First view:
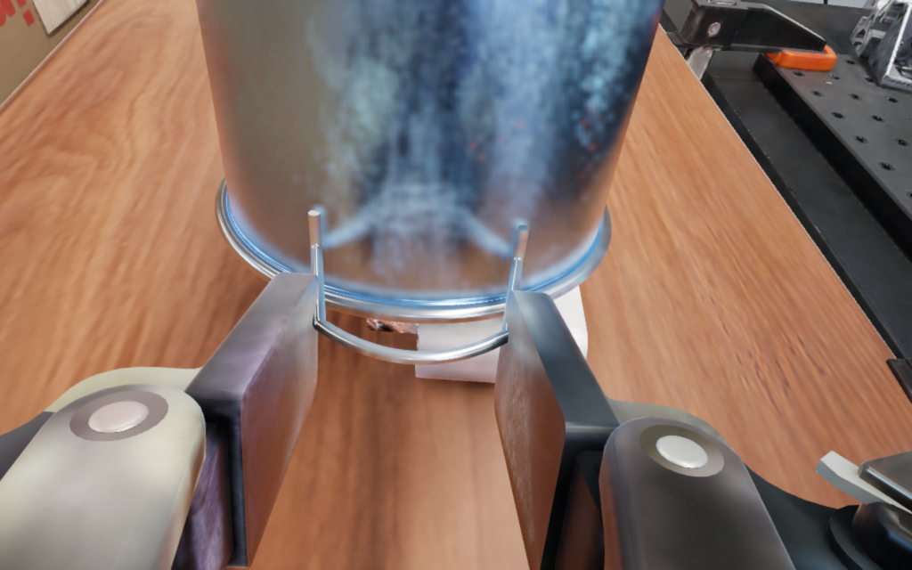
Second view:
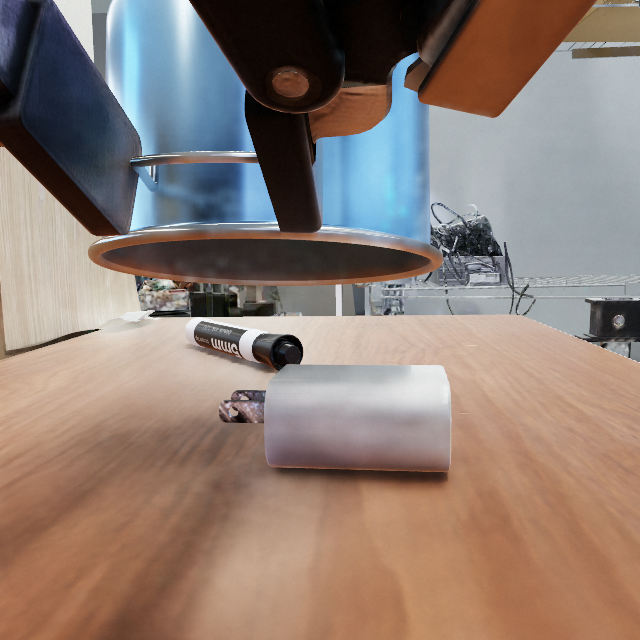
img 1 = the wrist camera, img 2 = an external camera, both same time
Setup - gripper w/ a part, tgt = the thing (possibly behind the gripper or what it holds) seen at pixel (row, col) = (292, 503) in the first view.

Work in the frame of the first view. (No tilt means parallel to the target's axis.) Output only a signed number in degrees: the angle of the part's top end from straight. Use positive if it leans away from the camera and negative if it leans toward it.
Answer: 9
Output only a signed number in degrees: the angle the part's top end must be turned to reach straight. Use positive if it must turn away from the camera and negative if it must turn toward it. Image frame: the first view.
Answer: -9
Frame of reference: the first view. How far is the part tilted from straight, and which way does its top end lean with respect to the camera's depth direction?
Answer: 9 degrees, top end away from the camera
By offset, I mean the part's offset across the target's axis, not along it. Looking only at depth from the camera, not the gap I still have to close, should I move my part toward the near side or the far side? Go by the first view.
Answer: Toward the near side.
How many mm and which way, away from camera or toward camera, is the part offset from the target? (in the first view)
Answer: 1.6 mm away from the camera.
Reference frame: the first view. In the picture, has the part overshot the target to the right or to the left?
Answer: It has overshot to the left.
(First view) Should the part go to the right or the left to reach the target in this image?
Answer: The right
